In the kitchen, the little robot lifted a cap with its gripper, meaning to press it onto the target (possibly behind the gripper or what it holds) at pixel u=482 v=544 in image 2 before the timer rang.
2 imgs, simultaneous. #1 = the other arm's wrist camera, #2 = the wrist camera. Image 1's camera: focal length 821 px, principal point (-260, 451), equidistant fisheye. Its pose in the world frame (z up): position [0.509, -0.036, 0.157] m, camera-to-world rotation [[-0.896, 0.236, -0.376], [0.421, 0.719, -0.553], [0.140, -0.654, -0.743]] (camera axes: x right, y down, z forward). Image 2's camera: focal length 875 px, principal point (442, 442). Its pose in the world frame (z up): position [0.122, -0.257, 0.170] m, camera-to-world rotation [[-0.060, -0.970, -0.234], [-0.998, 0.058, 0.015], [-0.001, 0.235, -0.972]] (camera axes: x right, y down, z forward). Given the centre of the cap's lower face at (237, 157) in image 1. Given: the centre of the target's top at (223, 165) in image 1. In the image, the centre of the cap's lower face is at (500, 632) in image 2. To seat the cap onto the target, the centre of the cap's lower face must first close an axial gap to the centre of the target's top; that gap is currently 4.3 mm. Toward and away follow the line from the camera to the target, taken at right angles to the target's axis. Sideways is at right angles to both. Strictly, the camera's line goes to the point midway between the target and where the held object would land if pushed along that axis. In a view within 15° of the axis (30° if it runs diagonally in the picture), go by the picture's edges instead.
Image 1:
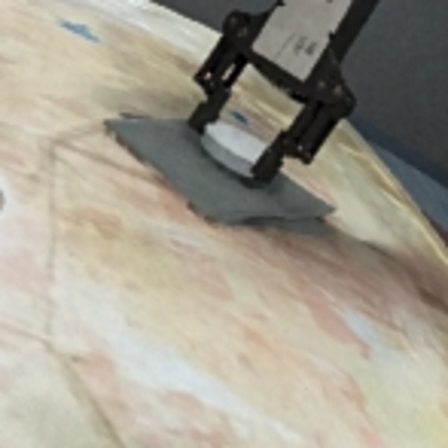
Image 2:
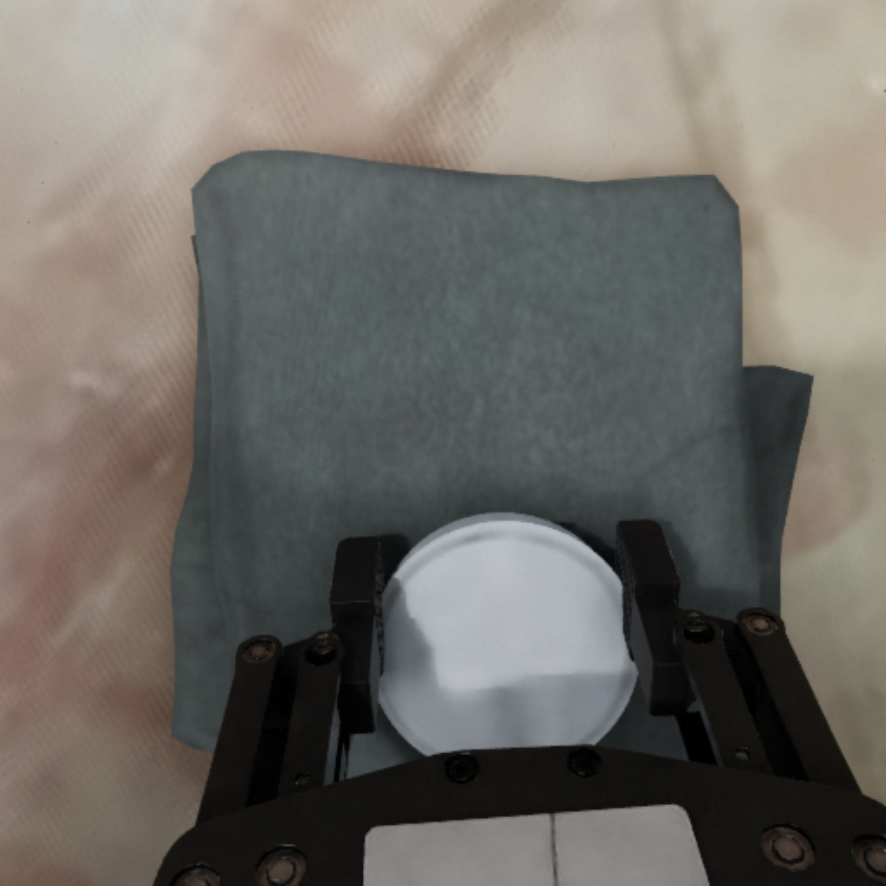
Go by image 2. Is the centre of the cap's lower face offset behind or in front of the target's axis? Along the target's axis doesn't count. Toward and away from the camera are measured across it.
Behind
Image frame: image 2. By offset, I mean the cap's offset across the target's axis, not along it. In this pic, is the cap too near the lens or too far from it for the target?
Too far
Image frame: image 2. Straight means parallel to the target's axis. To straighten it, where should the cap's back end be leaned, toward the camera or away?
It should be leaned away from the camera.
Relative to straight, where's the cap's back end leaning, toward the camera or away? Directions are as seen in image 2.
It's leaning toward the camera.
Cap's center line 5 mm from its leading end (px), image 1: (240, 150)
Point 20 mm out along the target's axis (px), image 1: (237, 137)
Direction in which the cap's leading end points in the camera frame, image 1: [-0.08, 0.64, 0.76]
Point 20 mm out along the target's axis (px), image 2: (487, 584)
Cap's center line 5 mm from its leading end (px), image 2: (502, 642)
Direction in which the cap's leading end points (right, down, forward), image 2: [0.00, -0.18, 0.98]
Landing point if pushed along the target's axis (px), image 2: (499, 623)
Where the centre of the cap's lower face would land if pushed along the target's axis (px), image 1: (234, 163)
